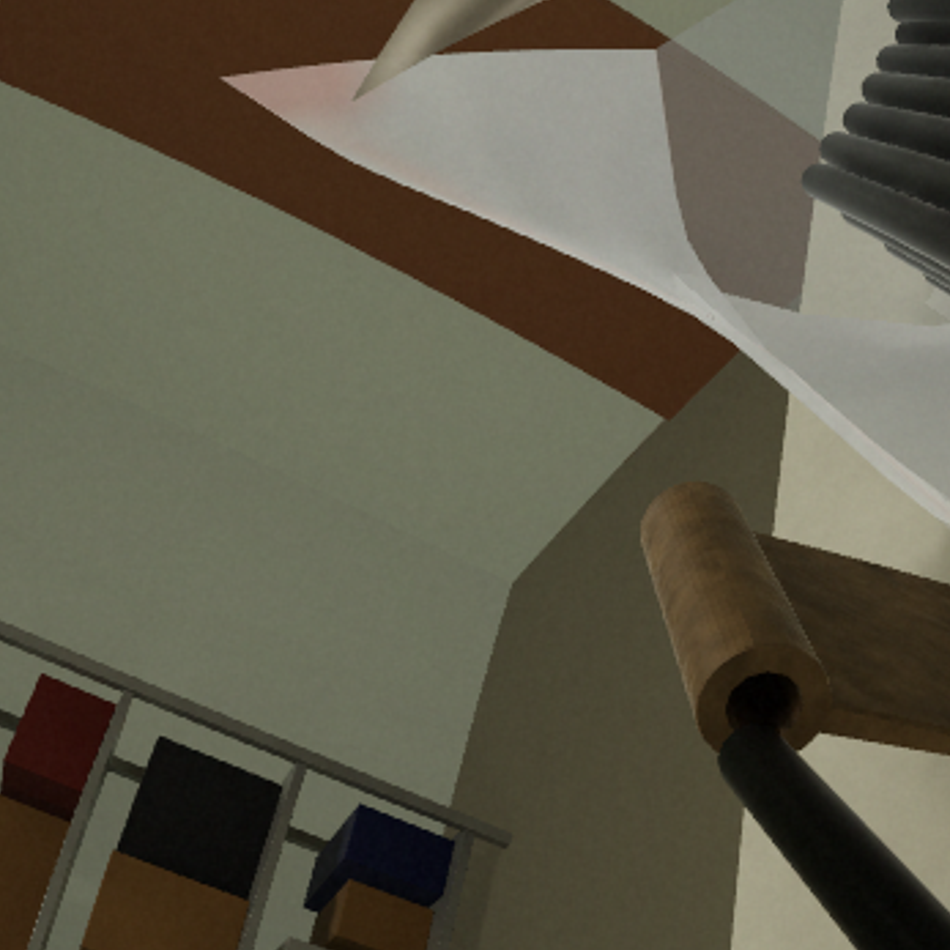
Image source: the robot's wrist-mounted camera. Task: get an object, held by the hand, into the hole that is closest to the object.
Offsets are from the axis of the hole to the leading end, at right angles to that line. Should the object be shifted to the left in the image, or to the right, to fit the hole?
It should be shifted to the right.
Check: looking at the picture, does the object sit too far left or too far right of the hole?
Too far left
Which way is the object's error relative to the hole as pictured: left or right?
Left
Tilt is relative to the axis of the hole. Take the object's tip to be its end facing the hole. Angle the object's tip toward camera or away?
toward
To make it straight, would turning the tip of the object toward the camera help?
Yes
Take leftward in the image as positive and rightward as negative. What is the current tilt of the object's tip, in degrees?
9.8°
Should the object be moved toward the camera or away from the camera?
toward the camera
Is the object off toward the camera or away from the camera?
away from the camera
